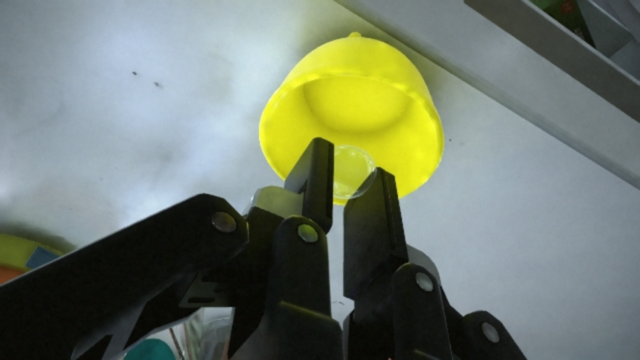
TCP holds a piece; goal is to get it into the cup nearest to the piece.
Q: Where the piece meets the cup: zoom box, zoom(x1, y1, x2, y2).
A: zoom(210, 20, 530, 340)
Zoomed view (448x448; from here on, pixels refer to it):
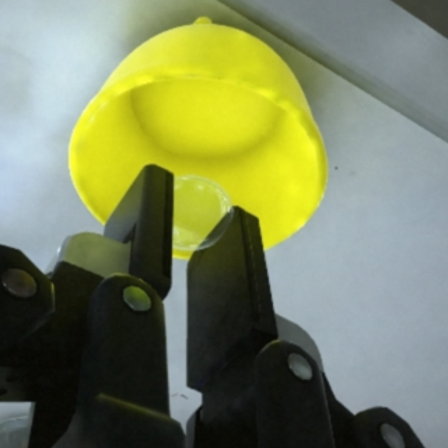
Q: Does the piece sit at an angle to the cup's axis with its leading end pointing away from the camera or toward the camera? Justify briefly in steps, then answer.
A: If it were straight, the piece would be seen about 46° from end-on
It's seen about 36° from end-on
Its back end leans 46 - 36 = 10° toward the camera, so its leading end points away from the camera
Answer: away
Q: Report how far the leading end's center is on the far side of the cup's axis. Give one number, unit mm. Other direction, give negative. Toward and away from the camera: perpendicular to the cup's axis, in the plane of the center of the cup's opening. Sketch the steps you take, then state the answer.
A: Leading end at [189, 206], cup at [193, 180]
Gap along the axis ≈ 4.8 mm
Pushed straight in, it lands at [191, 191]
Its miss has a component of 11.1 px away from the camera
Scale that way ≈ 3.13 px/mm
Offset = 11.1 / 3.13 = 3.5 mm
Answer: 3.5
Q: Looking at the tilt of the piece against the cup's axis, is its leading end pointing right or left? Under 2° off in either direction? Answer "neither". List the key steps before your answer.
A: Leading end at [189, 206]
10 mm back along its center line: [189, 234]
If it were straight, that would be at [184, 239]
The difference has a component of 4.3 px right
At about 4.67 px/mm, that's 4.3 / 4.67 = 0.9 mm
Its back end leans asin(0.9 / 10) = 5° that way, so its leading end points left
Answer: left
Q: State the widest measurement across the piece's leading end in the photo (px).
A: 82 px
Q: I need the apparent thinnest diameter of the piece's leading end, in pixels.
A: 66 px
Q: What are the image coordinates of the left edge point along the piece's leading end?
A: [148, 202]
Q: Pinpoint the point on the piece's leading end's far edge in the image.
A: [185, 238]
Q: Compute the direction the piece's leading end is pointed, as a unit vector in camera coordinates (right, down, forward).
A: [0.04, -0.62, 0.79]
